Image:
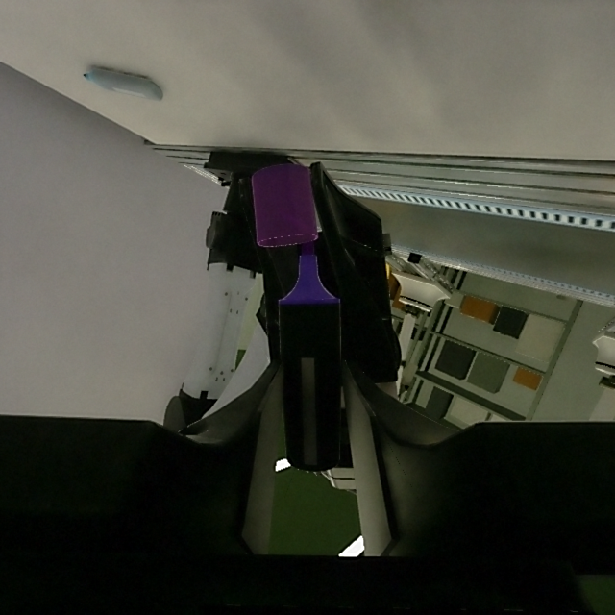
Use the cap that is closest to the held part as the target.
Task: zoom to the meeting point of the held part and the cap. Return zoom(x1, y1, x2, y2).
zoom(220, 170, 400, 350)
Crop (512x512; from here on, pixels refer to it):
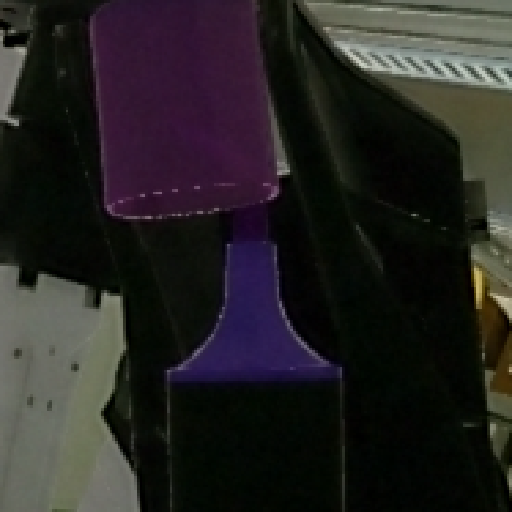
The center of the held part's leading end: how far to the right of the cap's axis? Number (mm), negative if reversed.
8.9
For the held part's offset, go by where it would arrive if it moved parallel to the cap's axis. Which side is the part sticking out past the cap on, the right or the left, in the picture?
right
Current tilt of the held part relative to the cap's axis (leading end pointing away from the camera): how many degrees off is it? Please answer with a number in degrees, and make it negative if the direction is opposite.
-4.5
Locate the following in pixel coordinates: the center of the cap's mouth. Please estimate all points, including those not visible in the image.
(193, 201)
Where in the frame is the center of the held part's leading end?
(250, 201)
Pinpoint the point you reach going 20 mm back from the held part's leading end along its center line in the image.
(253, 329)
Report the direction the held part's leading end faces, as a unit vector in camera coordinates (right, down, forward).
[-0.02, -1.00, -0.04]
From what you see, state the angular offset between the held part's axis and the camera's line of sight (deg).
80.6°
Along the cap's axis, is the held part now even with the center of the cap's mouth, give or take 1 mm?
Yes
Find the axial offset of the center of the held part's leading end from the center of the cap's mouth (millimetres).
0.7 mm
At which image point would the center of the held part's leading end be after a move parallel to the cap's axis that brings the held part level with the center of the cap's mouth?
(250, 196)
